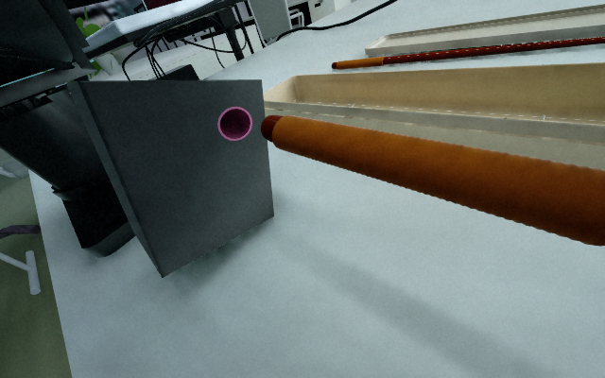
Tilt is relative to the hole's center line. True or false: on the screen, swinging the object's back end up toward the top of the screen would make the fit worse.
False
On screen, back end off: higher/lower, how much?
Lower, 2°
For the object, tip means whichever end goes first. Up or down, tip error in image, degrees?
Up 2°
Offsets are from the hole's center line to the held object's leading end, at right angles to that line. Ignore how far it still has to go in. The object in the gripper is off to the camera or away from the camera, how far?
To the camera, 4.8 mm.
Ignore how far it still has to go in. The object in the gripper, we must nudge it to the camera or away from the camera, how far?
Away from the camera, 4.8 mm.
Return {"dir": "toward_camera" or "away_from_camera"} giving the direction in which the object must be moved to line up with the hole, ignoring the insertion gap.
{"dir": "away_from_camera"}
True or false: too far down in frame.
False
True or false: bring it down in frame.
True
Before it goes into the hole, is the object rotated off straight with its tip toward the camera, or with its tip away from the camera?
It's rotated with its tip toward the camera.
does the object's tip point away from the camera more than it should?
no
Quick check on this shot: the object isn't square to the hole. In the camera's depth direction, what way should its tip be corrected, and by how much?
Away from the camera, 2°
